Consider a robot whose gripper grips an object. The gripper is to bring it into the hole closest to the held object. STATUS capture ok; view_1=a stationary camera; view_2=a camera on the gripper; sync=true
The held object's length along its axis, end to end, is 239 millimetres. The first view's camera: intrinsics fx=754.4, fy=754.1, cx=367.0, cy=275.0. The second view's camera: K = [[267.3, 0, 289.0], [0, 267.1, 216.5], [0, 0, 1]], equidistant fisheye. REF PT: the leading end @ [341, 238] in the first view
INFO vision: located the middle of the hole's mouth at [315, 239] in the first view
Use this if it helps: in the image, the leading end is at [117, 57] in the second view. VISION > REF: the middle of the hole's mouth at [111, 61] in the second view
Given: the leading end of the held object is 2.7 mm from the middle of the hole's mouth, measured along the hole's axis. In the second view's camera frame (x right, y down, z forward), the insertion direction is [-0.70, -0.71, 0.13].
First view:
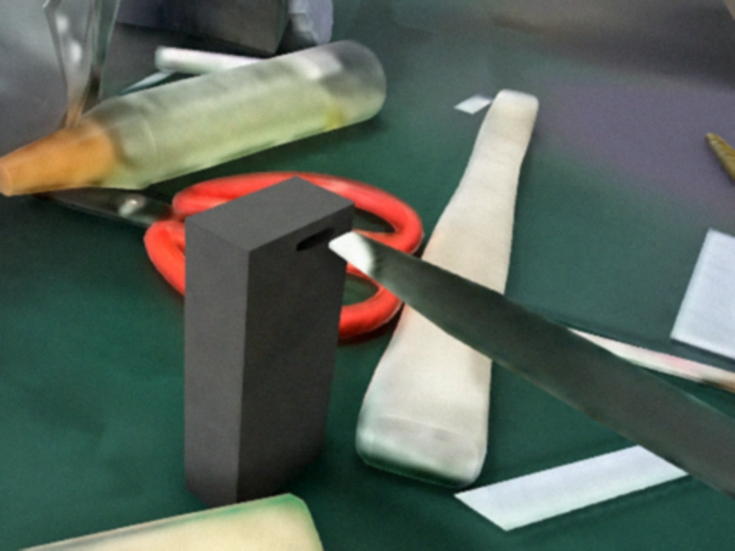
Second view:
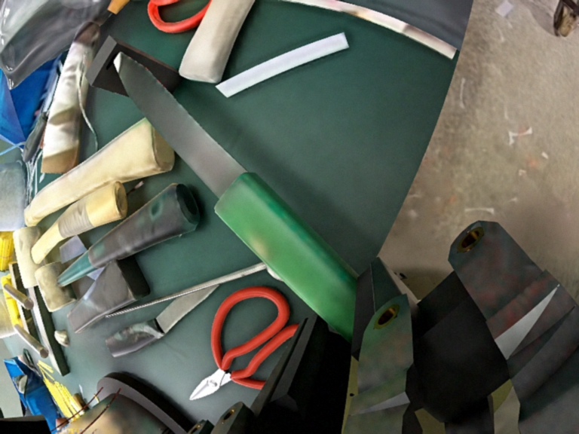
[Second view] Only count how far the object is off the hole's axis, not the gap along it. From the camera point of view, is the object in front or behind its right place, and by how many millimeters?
In front, 1.4 mm

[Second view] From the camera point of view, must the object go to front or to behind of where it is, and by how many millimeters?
To behind, 1.4 mm

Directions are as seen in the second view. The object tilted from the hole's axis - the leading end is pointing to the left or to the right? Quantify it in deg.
Left, 1 degree

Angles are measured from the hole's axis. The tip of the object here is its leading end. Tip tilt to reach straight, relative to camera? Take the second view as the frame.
3° away from the camera.

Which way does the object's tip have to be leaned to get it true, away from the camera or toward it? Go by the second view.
Away

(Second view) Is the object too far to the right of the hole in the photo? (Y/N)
Y

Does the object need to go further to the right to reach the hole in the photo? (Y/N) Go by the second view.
N

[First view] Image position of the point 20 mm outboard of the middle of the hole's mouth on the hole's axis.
[393, 278]

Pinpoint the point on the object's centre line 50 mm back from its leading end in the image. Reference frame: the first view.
[551, 356]

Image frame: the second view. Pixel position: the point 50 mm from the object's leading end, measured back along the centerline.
[152, 93]

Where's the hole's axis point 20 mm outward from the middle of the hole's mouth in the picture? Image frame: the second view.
[121, 74]

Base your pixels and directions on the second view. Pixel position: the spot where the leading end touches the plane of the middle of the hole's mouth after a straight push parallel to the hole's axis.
[116, 55]

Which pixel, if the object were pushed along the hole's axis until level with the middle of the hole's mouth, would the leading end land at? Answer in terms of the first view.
[331, 233]
